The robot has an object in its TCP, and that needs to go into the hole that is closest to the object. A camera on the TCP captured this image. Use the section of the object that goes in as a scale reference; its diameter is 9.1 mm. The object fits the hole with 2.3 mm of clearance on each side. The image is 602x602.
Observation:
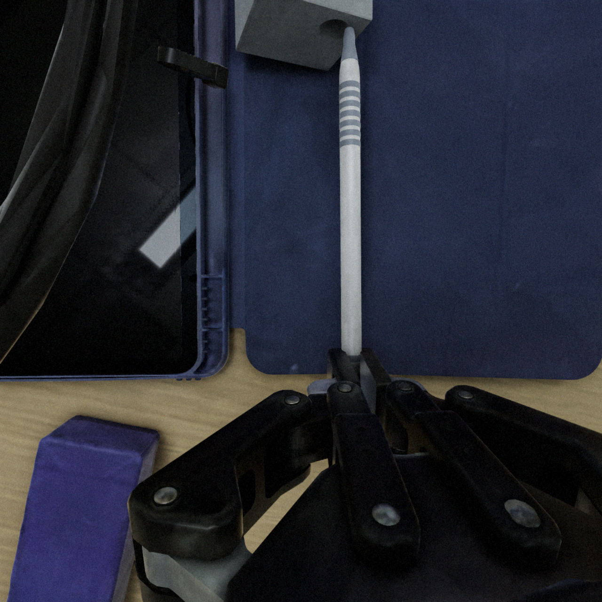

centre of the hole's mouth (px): x=333, y=30
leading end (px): x=349, y=28
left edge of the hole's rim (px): x=317, y=31
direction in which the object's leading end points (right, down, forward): [-0.02, -1.00, -0.04]
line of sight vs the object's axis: 56.2 degrees
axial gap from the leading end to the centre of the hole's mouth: 2.0 mm
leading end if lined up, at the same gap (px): x=333, y=34
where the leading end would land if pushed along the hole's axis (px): x=349, y=23

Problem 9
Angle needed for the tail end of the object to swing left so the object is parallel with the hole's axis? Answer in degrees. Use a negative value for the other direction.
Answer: 0.6

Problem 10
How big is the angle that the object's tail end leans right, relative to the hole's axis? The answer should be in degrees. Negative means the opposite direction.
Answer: 0.6

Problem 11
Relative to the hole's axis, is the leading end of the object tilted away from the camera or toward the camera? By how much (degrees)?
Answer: away, 1.9 degrees

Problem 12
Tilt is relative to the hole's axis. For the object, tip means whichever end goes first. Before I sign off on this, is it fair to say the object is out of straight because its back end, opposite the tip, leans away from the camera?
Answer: No

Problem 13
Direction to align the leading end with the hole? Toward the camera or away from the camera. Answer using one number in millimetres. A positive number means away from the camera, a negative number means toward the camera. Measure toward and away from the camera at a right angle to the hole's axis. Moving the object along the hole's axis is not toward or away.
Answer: 3.4
